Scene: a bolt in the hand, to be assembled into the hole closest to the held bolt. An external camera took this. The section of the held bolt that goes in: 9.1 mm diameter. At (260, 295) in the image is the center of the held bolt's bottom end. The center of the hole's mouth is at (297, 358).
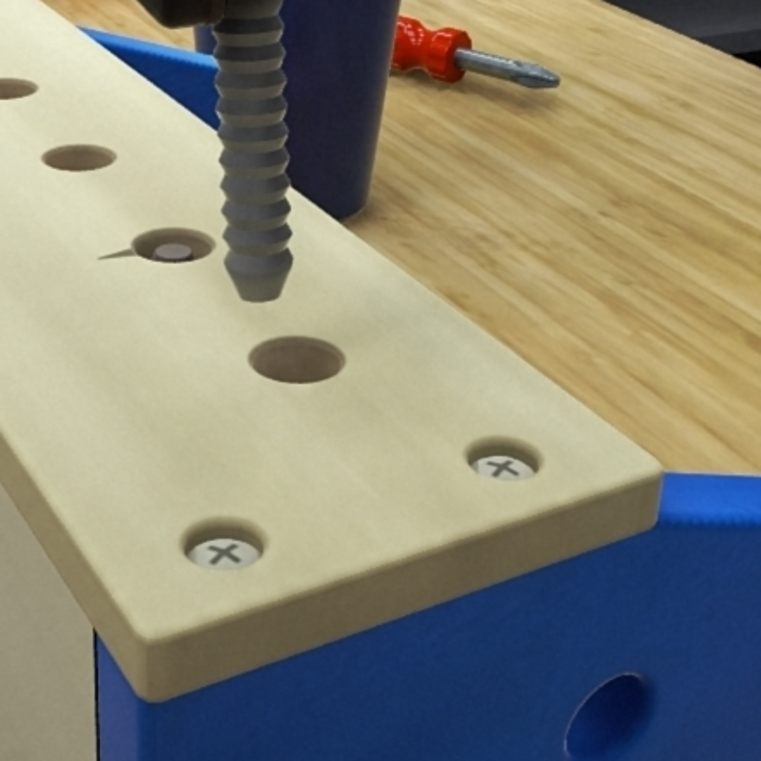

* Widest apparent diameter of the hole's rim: 91 px
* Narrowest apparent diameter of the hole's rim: 44 px
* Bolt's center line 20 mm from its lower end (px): (253, 148)
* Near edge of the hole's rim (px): (296, 381)
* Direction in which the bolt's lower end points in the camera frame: [0.02, 0.96, 0.29]
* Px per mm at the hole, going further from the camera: 3.6
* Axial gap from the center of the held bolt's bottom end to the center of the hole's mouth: 10 mm
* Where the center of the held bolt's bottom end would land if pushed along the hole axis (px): (258, 360)
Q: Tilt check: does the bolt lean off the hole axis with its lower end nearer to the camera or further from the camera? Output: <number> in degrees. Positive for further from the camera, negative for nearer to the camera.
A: -6
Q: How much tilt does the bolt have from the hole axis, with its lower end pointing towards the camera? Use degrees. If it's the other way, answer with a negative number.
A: 6
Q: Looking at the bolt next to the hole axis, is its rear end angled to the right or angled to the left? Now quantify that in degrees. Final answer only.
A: 4° left
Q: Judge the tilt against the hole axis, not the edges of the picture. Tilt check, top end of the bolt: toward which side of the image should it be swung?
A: Right
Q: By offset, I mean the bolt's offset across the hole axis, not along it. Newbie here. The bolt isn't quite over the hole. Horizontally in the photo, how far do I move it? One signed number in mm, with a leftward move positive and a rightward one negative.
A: -5 mm
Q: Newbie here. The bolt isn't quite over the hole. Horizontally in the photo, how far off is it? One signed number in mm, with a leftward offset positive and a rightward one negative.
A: +5 mm
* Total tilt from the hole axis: 7°
